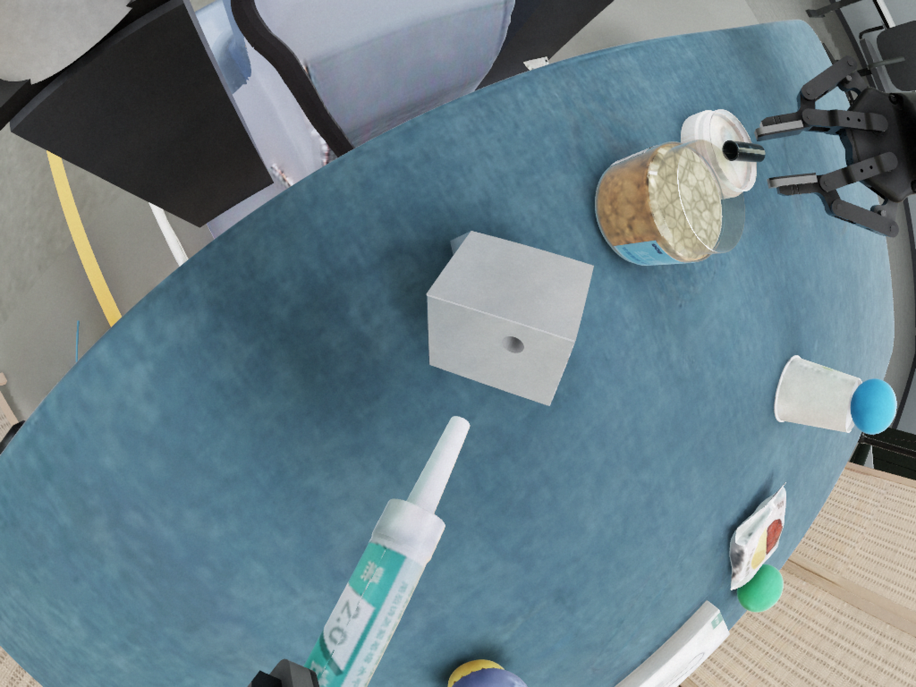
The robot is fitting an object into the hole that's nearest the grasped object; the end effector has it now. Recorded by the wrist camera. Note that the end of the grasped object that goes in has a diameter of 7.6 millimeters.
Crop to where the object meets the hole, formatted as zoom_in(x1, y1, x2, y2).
zoom_in(300, 240, 600, 540)
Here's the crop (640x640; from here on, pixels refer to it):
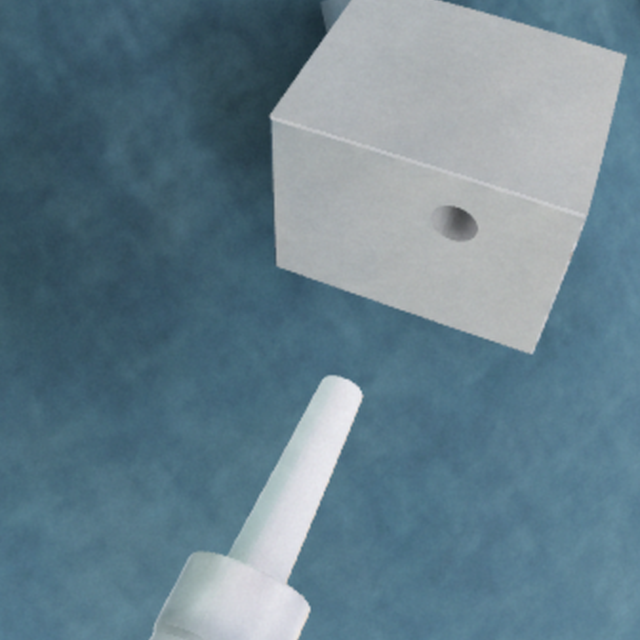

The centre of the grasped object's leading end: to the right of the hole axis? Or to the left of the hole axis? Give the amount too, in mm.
left, 5.3 mm

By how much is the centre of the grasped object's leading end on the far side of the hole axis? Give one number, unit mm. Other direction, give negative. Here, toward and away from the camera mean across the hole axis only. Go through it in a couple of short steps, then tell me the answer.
Leading end at x=342, y=388, hole at x=454, y=223
Gap along the axis ≈ 38.7 mm
Pushed straight in, it lands at x=431, y=196
Its miss has a component of 16.3 px to the near side
Scale that way ≈ 4.02 px/mm
Offset = 16.3 / 4.02 = 4.1 mm
=> -4.1

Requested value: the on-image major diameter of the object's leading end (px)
45 px

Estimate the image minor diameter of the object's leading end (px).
21 px

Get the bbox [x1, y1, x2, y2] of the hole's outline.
[430, 205, 477, 241]

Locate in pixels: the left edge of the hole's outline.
x=431, y=213

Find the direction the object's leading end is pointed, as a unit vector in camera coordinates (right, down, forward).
[0.37, -0.69, 0.62]

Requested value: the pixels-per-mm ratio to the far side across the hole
3.9

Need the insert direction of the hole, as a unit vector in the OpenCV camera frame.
[0.38, -0.70, 0.61]

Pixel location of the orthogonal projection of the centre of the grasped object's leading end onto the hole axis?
x=371, y=416
